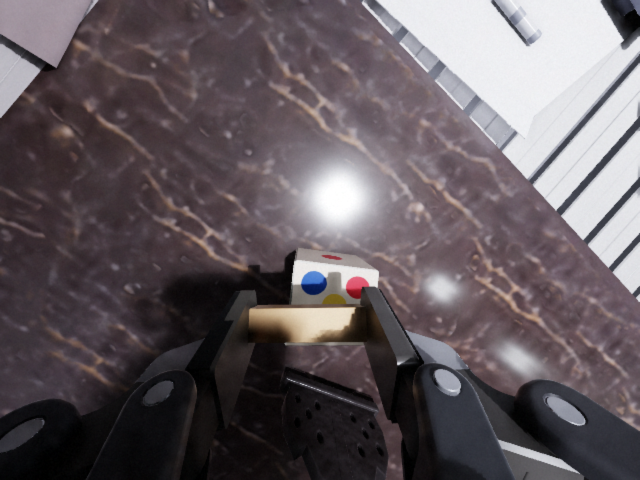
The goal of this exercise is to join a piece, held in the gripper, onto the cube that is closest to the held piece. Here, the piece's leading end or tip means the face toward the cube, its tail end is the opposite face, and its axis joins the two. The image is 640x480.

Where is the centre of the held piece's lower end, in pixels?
(308, 319)

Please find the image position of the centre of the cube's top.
(332, 306)

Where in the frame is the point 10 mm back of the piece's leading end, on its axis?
(308, 323)

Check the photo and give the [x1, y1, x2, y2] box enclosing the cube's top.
[285, 261, 380, 348]

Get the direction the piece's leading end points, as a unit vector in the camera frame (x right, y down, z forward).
[-0.08, 0.21, 0.97]

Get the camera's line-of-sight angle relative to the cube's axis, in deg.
25 degrees

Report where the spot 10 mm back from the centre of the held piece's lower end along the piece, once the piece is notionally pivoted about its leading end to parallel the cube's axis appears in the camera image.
(308, 331)

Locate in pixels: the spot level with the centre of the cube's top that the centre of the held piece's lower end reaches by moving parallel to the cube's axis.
(306, 290)

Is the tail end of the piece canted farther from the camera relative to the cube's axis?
no

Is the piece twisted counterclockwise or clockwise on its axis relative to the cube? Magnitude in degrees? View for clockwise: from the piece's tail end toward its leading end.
counterclockwise, 3 degrees

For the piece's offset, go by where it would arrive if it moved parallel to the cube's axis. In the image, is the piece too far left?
Yes

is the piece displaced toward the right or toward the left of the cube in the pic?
toward the left

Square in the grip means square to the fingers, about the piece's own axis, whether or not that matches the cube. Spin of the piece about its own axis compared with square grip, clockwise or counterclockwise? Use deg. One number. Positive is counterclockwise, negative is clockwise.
-1

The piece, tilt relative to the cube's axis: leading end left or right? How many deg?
left, 4 degrees

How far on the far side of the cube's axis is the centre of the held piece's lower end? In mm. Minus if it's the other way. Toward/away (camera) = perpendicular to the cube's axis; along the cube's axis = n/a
-13.8

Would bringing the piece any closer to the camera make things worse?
Yes
